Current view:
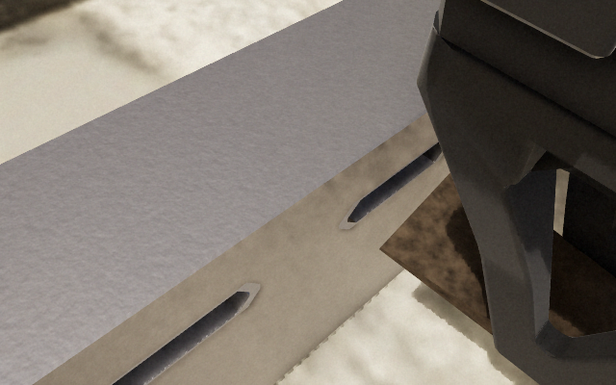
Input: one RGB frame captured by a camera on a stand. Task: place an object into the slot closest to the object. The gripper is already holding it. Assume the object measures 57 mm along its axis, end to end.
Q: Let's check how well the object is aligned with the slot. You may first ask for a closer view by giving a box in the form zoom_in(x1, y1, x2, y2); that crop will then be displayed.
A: zoom_in(236, 5, 616, 385)
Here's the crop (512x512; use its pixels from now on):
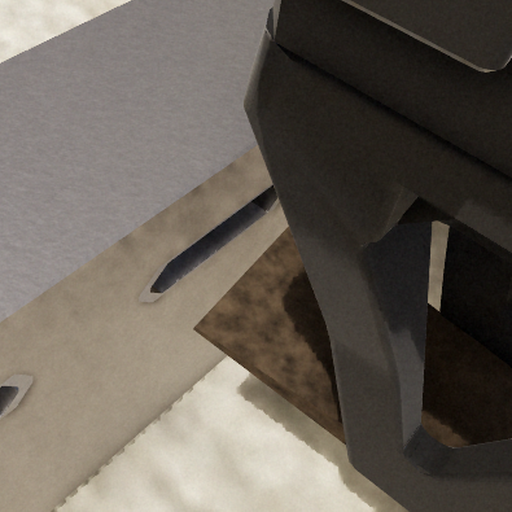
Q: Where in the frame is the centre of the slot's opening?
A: (220, 236)
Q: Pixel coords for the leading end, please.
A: (251, 264)
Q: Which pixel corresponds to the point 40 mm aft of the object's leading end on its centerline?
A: (446, 420)
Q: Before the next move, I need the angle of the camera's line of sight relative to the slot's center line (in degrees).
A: 70 deg
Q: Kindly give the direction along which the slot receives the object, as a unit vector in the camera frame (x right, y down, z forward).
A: [-0.69, -0.57, 0.44]
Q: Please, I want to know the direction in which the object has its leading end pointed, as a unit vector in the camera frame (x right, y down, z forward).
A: [-0.74, -0.62, 0.26]
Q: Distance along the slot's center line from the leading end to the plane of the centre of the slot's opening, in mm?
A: 7.6 mm
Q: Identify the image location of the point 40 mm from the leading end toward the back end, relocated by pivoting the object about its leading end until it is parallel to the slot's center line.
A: (456, 416)
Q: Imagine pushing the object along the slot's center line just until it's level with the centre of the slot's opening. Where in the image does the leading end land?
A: (218, 240)
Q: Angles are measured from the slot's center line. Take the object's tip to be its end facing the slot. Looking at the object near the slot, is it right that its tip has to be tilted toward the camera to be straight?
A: No
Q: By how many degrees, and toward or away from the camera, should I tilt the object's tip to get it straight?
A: 11 degrees, away from the camera.
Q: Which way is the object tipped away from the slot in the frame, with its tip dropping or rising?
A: rising
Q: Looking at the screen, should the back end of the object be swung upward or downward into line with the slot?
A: upward
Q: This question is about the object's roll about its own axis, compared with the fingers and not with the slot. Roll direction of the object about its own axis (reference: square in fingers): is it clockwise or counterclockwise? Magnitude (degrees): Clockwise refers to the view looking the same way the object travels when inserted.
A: Counterclockwise, 5 deg
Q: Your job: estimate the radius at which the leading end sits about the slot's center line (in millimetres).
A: 0.8 mm
